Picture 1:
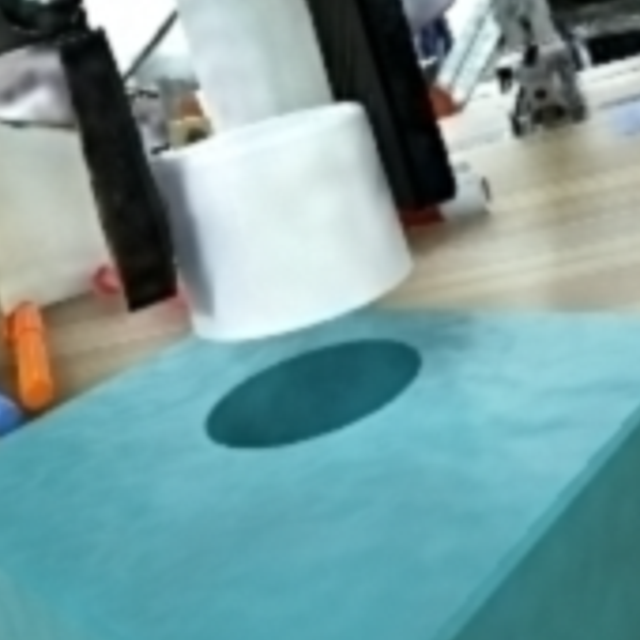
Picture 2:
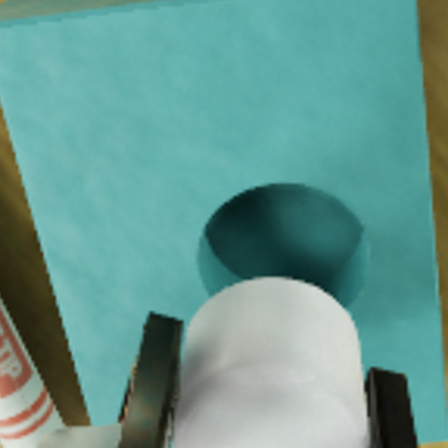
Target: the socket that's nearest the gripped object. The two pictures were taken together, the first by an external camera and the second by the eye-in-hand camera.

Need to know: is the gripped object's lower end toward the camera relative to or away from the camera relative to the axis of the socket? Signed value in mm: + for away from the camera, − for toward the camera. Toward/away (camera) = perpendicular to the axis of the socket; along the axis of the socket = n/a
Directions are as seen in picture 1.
-9.7
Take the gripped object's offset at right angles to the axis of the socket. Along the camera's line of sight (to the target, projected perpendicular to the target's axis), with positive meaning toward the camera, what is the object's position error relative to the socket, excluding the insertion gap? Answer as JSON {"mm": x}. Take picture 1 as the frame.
{"mm": 9.7}
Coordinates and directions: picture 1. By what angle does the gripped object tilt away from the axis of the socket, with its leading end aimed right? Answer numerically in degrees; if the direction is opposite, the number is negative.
-0.6
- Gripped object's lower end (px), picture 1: [304, 294]
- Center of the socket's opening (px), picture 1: [313, 388]
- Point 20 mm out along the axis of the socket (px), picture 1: [278, 269]
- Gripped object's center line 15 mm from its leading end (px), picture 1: [276, 198]
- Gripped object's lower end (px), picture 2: [271, 351]
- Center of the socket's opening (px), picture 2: [283, 260]
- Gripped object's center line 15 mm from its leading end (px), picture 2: [271, 404]
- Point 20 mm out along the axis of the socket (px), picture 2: [283, 317]
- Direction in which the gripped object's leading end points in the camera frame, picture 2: [-0.02, -0.39, 0.92]
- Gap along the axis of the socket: 17.4 mm
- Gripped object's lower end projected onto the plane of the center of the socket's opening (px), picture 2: [272, 299]
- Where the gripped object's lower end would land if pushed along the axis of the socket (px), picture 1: [336, 405]
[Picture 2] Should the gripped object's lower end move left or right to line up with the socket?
Right
